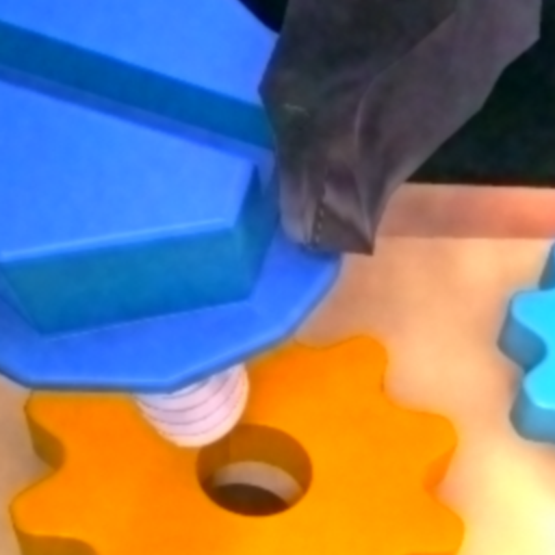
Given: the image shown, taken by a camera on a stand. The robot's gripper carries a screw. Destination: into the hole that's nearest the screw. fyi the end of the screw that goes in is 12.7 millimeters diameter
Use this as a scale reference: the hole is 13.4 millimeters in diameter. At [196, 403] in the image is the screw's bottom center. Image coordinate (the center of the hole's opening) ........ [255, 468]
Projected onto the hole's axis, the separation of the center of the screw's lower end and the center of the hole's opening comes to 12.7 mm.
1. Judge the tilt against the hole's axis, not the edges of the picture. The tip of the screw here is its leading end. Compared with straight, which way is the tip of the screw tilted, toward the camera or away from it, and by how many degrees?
Away from the camera, 15°
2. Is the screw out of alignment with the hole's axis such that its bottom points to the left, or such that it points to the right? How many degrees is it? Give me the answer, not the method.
Right, 6°
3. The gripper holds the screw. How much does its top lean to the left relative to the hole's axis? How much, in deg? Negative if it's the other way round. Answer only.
6
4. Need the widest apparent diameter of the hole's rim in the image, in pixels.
117 px
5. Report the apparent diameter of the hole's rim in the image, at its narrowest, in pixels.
92 px
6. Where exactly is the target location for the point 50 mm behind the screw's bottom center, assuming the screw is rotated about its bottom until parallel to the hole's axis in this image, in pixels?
[194, 30]
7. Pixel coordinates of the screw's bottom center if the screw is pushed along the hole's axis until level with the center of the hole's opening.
[196, 463]
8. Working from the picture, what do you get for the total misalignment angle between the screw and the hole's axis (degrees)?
16°
